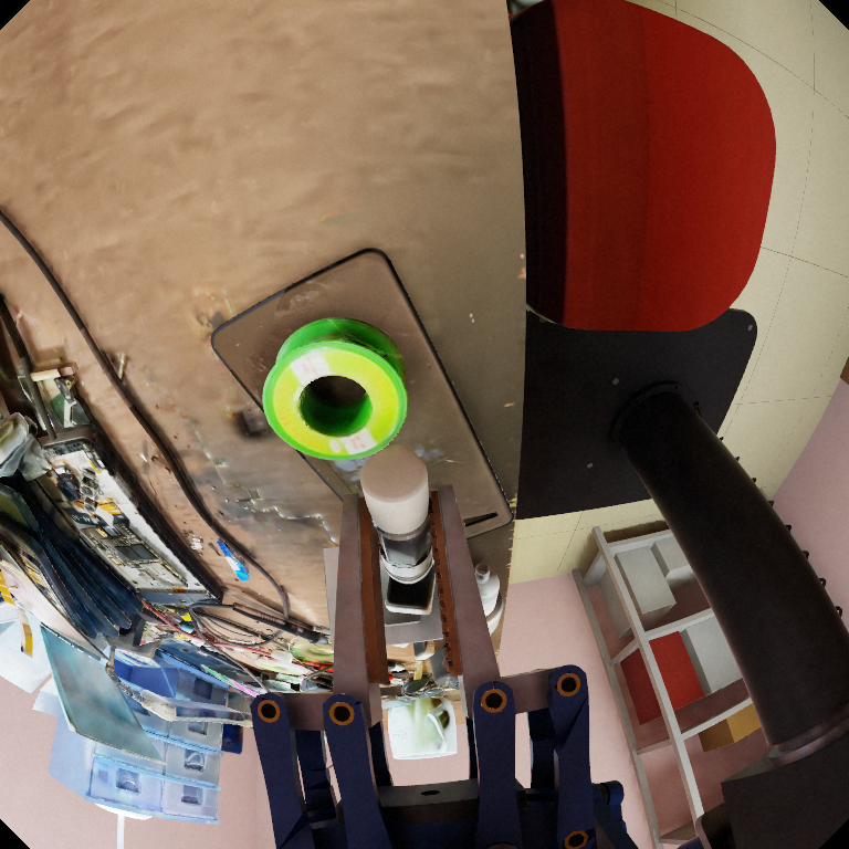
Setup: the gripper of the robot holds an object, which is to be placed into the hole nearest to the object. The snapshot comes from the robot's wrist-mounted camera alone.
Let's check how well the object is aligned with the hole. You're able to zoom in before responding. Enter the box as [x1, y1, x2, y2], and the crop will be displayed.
[270, 460, 520, 710]
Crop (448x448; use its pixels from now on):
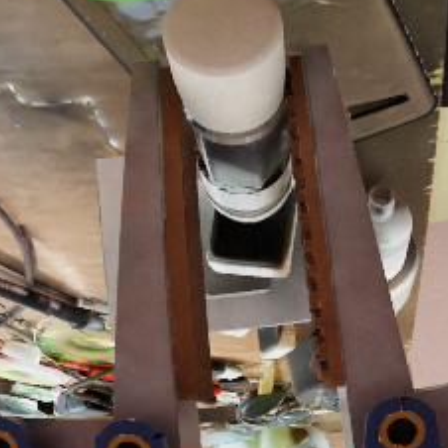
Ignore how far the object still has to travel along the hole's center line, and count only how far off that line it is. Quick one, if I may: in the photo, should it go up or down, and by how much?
Down, 2 mm
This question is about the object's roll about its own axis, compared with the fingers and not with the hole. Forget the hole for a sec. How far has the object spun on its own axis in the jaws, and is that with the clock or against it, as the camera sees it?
13 degrees with the clock
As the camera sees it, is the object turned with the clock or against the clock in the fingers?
with
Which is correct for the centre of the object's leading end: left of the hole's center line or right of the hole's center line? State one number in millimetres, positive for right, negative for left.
9
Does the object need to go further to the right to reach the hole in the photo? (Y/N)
N
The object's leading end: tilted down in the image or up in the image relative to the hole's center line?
down
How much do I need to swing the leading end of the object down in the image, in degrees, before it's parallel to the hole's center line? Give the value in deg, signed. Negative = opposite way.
-17
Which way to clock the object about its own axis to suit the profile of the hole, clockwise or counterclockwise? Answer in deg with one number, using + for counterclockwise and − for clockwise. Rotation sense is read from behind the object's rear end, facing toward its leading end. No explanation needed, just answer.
14
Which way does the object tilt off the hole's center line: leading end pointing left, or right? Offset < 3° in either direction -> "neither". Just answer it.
neither
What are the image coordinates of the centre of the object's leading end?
(257, 226)
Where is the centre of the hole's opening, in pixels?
(220, 237)
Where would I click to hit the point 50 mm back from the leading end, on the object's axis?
(238, 124)
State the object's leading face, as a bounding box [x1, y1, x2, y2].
[210, 174, 301, 281]
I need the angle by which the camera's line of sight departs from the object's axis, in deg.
21°
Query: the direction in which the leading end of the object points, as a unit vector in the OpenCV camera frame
[0.04, 0.69, 0.72]
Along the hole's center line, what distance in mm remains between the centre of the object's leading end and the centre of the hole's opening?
Unclear when looking along the axis: roughly 2 to 21 mm. A side view would settle it.
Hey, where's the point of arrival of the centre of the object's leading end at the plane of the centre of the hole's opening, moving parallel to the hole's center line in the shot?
(259, 228)
